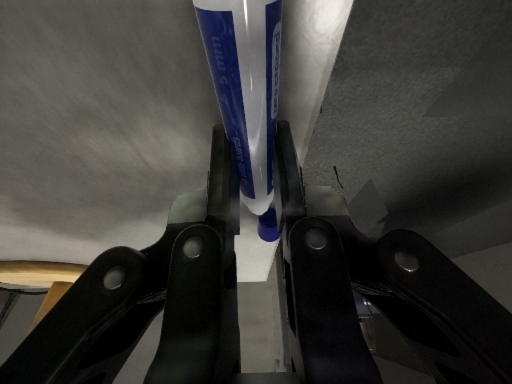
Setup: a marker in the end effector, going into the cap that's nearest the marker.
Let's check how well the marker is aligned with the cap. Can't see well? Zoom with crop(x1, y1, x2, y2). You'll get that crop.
crop(210, 160, 310, 260)
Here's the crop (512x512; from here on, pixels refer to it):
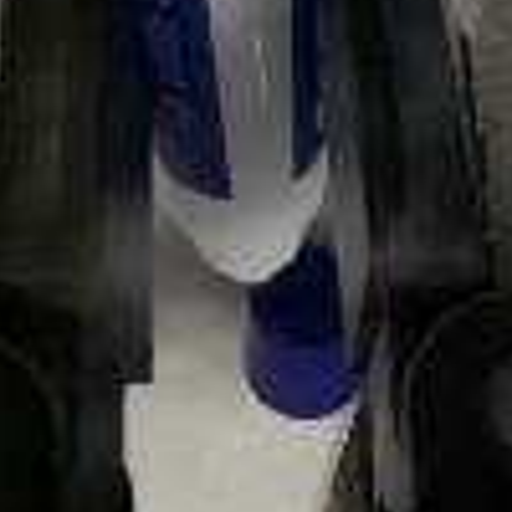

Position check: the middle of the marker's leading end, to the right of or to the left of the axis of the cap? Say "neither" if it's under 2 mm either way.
left
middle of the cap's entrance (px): [306, 294]
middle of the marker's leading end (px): [255, 282]
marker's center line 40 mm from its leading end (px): [237, 90]
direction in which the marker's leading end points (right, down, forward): [0.06, 0.54, 0.84]
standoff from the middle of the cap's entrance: 0.0046 m
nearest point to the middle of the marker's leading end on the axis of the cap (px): [307, 278]
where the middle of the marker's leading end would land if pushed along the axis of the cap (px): [256, 298]
